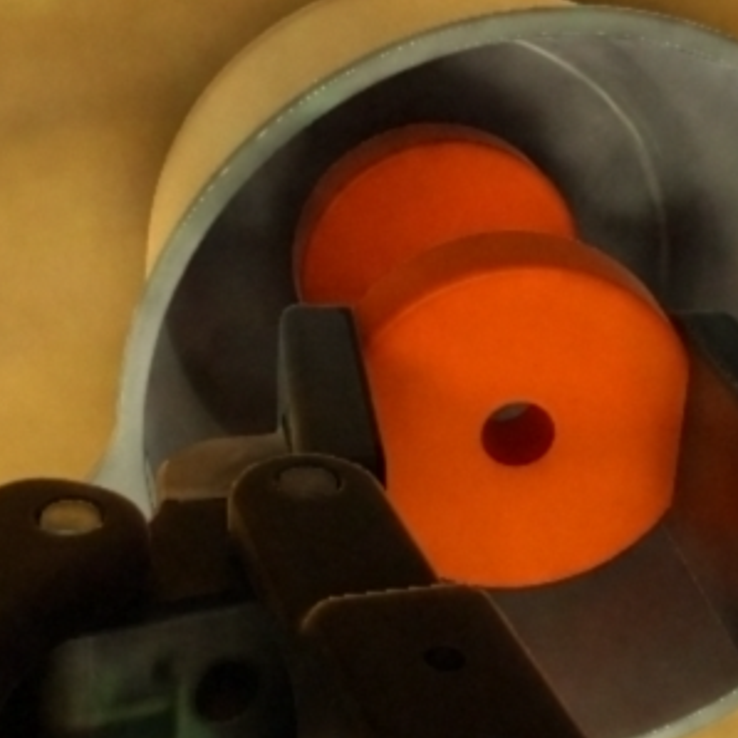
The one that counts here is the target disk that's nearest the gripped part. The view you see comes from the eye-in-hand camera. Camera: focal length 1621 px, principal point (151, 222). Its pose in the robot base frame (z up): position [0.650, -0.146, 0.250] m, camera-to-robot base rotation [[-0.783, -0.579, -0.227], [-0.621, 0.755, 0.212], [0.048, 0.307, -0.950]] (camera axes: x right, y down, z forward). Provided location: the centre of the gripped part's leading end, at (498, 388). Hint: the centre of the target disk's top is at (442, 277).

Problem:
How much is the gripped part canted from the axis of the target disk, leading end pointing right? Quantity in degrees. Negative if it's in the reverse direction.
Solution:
3.9

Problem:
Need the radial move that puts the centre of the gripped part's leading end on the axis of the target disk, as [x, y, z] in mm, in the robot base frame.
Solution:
[-3.9, -0.1, 0.0]

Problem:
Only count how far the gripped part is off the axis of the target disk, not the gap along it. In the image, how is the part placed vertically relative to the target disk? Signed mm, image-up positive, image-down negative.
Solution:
+2 mm

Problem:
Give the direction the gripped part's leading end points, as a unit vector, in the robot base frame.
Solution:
[-0.01, -0.10, -1.00]

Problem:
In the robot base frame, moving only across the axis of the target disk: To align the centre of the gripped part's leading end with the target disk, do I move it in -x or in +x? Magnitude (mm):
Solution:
4 mm -x

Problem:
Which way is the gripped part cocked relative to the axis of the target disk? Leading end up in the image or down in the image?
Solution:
Up

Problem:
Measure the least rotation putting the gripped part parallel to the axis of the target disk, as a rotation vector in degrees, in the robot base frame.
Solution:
[6, -1, 0]

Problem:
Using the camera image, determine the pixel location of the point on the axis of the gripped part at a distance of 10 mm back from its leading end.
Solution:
(516, 435)

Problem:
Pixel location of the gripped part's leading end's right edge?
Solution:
(674, 390)

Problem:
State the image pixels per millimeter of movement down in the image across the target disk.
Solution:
7.2

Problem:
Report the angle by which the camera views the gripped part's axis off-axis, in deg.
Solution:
29.6

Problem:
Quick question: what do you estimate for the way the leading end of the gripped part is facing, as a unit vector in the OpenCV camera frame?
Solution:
[0.02, -0.37, 0.93]

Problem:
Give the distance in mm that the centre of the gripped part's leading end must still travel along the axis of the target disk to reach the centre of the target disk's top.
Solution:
41 mm

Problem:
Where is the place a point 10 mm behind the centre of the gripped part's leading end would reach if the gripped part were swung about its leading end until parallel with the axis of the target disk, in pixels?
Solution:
(524, 428)

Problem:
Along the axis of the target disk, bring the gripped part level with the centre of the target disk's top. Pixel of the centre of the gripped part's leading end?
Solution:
(419, 260)

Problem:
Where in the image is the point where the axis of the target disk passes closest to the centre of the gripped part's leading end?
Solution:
(526, 408)
